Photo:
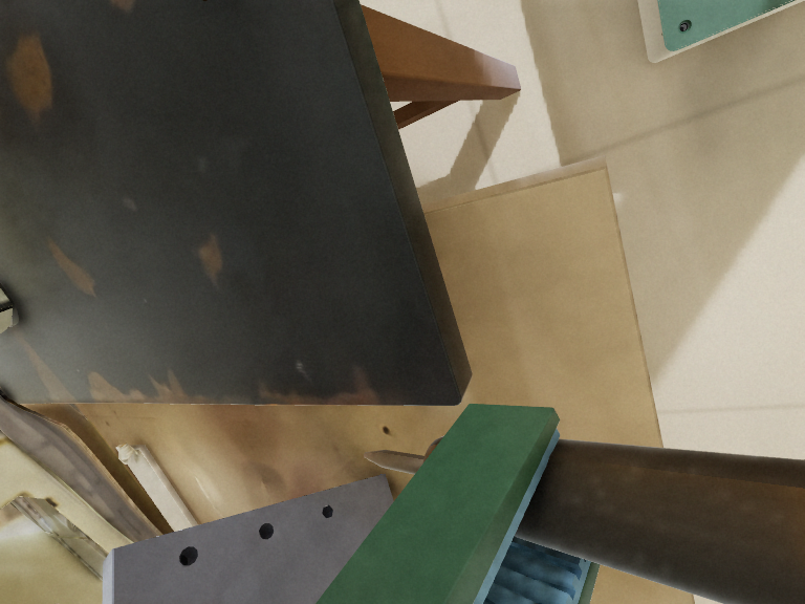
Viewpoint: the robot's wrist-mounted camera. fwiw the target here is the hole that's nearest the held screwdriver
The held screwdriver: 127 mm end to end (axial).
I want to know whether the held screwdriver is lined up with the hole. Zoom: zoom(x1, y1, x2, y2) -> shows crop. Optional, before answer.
zoom(230, 354, 480, 604)
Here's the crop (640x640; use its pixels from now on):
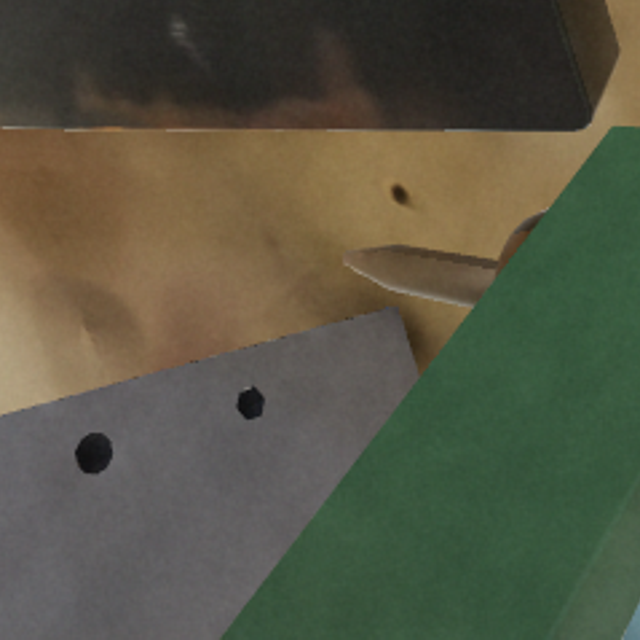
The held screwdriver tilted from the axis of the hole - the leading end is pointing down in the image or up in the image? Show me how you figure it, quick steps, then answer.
Leading end at [348, 258]
20 mm back along its center line: [438, 275]
If it were straight, that would be at [428, 203]
The difference has a component of 60.6 px down in the image
At about 7.59 px/mm, that's 60.6 / 7.59 = 8.0 mm
Its back end leans asin(8.0 / 20) = 24° that way, so its leading end points up in the image
Answer: up
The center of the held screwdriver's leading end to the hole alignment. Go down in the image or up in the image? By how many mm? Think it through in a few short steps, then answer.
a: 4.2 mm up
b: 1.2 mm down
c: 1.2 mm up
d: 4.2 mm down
Leading end at [348, 258], hole at [94, 453]
Gap along the axis ≈ 93.5 mm
Pushed straight in, it lands at [98, 429]
Its miss has a component of 24.8 px up in the image
Scale that way ≈ 5.89 px/mm
Offset = 24.8 / 5.89 = 4.2 mm
Answer: d
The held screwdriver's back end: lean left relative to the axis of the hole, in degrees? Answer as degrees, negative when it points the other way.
-8
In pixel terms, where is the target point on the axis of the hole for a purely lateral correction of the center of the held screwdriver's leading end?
[347, 288]
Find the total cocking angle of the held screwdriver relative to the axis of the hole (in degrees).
25
